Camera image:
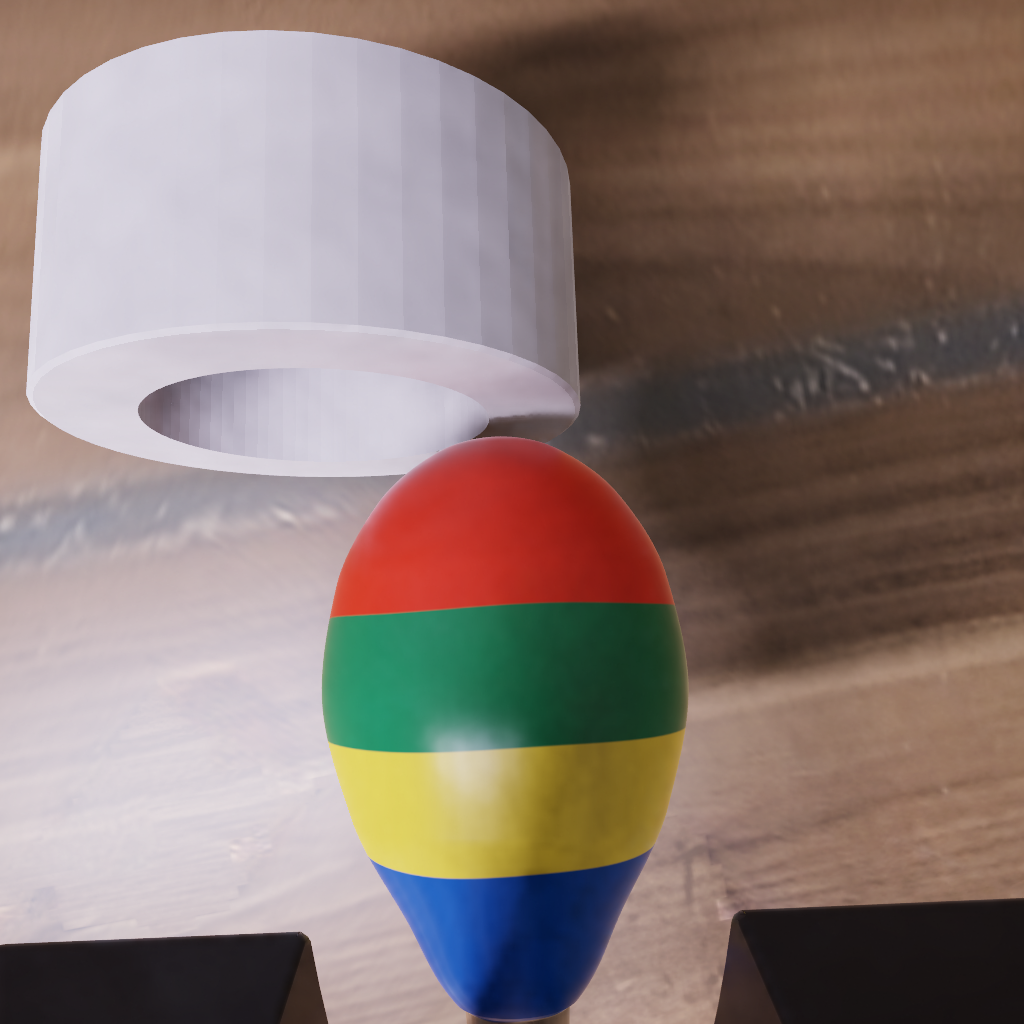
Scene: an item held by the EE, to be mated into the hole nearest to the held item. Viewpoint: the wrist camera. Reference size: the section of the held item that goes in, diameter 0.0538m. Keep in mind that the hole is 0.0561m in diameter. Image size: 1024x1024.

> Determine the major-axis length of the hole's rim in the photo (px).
350
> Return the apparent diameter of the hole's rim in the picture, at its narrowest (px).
93
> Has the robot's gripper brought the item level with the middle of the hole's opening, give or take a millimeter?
No
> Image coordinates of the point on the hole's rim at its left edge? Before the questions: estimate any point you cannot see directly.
(144, 423)
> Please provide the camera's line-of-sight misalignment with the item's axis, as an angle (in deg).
76
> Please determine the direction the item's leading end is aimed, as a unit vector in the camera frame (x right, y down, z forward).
[-0.04, -0.98, 0.17]
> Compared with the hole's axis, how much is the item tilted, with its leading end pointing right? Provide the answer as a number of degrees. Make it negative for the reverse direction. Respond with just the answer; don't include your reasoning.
-1
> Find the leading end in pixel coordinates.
(495, 440)
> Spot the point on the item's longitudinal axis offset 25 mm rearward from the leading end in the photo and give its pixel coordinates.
(502, 590)
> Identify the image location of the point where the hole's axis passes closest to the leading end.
(320, 445)
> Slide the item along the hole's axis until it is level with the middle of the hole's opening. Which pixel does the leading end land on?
(495, 418)
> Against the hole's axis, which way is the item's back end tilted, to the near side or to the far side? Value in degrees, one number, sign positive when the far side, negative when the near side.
0
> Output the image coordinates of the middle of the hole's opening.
(320, 423)
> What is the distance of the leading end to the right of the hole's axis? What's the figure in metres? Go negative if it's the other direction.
0.029
